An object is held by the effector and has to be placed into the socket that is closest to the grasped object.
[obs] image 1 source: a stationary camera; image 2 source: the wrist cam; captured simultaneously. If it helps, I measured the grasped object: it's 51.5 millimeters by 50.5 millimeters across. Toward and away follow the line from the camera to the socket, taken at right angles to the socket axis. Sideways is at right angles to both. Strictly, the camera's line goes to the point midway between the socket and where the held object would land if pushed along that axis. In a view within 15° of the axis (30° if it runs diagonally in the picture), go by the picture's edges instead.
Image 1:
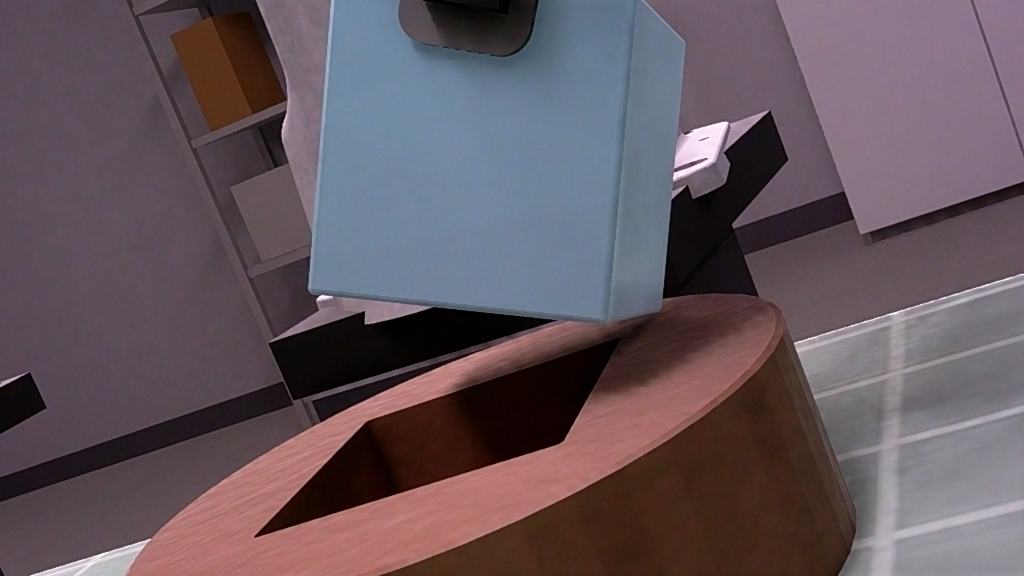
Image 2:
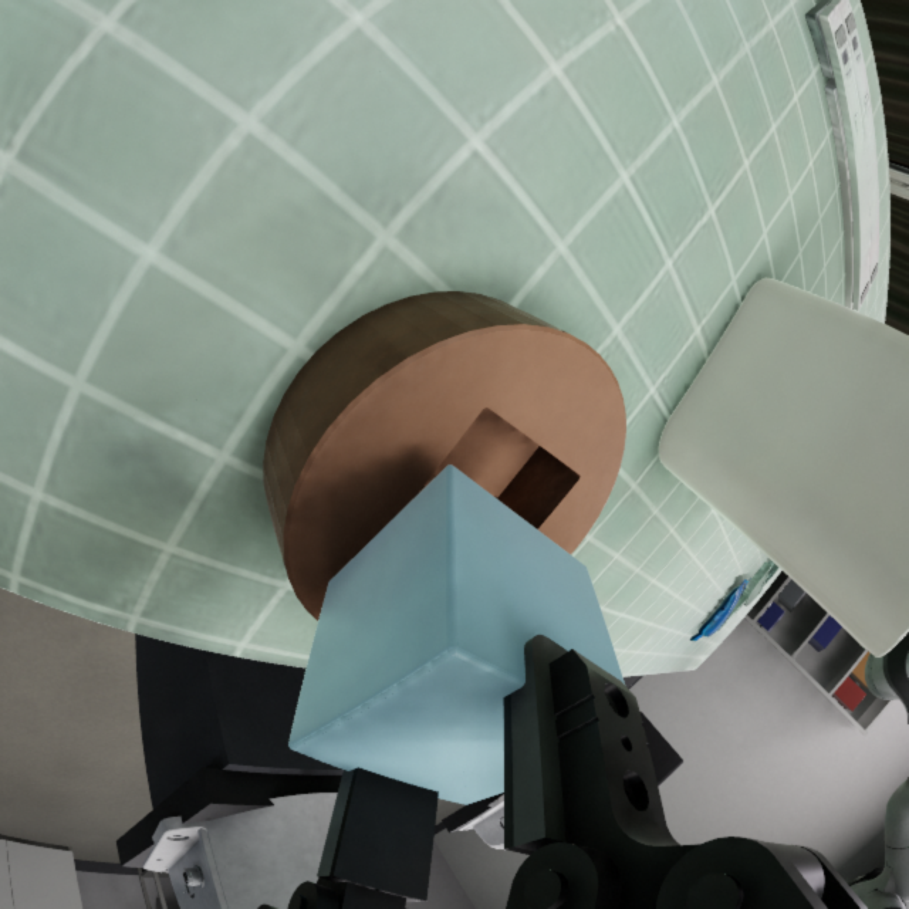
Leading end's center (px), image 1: (497, 304)
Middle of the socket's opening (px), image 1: (450, 430)
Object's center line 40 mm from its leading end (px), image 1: (516, 77)
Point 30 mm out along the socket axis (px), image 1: (383, 271)
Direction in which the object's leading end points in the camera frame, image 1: [-0.09, 1.00, 0.05]
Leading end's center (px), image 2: (456, 577)
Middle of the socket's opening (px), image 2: (483, 518)
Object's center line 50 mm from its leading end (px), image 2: (461, 747)
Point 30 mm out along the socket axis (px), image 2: (540, 585)
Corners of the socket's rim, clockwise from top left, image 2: (485, 406), (581, 476), (480, 594), (362, 565)
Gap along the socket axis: 16 mm
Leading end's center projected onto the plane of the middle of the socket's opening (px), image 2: (431, 539)
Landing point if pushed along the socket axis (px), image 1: (530, 386)
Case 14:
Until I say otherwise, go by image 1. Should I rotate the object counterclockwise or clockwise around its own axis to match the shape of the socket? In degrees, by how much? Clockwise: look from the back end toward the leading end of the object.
Counterclockwise, 0.3°
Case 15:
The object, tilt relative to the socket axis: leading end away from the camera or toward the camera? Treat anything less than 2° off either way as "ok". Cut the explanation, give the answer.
Toward
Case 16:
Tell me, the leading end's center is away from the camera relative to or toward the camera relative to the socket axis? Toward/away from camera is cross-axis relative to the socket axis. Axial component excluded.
Away
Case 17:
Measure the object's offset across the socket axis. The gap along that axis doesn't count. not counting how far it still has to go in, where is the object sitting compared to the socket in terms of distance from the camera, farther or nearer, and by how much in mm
farther, 7 mm
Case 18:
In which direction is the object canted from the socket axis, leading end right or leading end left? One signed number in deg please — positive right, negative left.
-27.2
